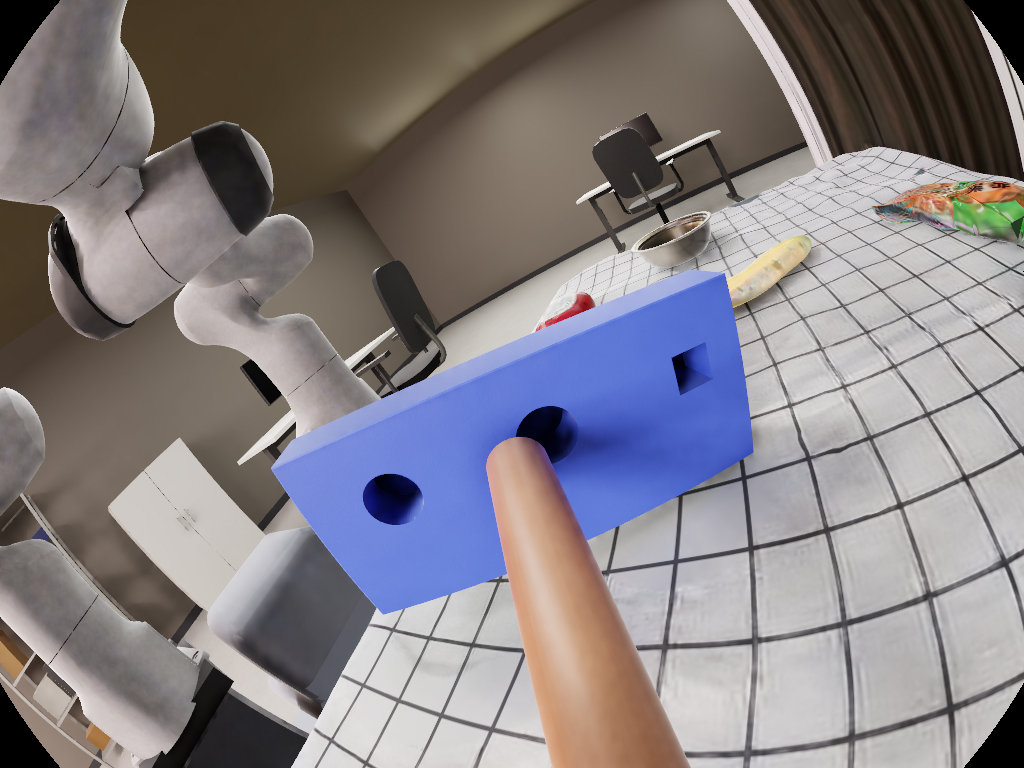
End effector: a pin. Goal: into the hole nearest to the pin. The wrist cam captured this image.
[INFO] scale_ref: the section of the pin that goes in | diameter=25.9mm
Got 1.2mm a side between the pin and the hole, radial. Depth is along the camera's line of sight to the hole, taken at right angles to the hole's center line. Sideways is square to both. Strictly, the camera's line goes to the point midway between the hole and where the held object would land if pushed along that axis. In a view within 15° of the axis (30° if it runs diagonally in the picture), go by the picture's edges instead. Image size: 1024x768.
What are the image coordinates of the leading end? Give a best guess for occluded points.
(516, 463)
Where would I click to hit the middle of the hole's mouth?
(547, 436)
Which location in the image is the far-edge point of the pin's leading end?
(528, 485)
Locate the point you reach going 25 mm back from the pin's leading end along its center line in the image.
(528, 498)
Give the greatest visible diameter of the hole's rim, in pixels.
64 px
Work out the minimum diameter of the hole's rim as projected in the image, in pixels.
56 px
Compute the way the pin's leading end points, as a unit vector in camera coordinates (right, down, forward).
[-0.16, -0.35, 0.92]
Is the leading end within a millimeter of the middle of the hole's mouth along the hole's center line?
no
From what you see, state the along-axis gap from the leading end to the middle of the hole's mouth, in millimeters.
11.0 mm
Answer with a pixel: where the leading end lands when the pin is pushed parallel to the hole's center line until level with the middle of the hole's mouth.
(512, 451)
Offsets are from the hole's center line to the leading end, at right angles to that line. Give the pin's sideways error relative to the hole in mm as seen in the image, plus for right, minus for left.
-16.7 mm
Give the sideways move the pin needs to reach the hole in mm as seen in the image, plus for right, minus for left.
+16.7 mm
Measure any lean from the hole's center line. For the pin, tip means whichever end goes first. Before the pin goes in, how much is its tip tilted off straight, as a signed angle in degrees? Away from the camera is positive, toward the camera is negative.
-3°
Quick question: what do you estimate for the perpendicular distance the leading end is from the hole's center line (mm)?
16.7 mm
